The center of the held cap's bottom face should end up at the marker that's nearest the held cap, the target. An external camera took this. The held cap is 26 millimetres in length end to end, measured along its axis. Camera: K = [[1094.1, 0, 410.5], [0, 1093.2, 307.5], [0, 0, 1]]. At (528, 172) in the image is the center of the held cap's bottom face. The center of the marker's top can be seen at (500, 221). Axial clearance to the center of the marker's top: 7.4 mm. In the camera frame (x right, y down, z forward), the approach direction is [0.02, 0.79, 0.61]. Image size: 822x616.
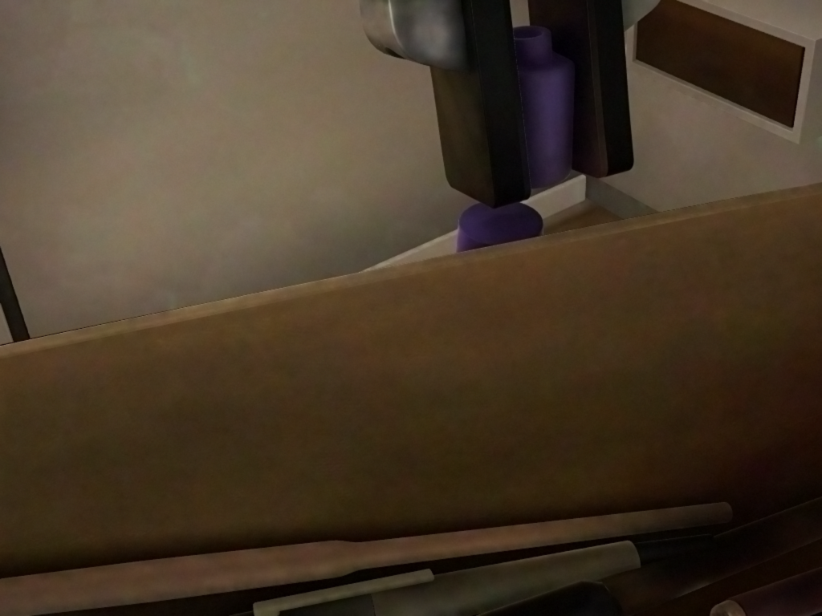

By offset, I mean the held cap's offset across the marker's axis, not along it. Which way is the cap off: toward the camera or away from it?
Away from the camera, 5.2 mm.
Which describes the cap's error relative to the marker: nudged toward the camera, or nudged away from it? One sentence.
It's nudged away from the camera.
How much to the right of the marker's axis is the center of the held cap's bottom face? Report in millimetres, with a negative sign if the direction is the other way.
4.6
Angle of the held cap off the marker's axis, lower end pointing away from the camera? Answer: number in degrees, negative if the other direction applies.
-6.9
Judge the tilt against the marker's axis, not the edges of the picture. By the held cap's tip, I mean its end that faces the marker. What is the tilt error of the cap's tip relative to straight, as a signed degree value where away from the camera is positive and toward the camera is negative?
-6.9°
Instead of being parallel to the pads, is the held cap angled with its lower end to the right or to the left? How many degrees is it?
left, 0.4°
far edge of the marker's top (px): (502, 198)
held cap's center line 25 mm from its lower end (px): (523, 38)
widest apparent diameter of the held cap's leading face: 87 px
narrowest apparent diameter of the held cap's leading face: 35 px
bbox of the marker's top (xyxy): [458, 198, 543, 245]
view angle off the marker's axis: 56.8°
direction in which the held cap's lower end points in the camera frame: [0.09, 0.86, 0.50]
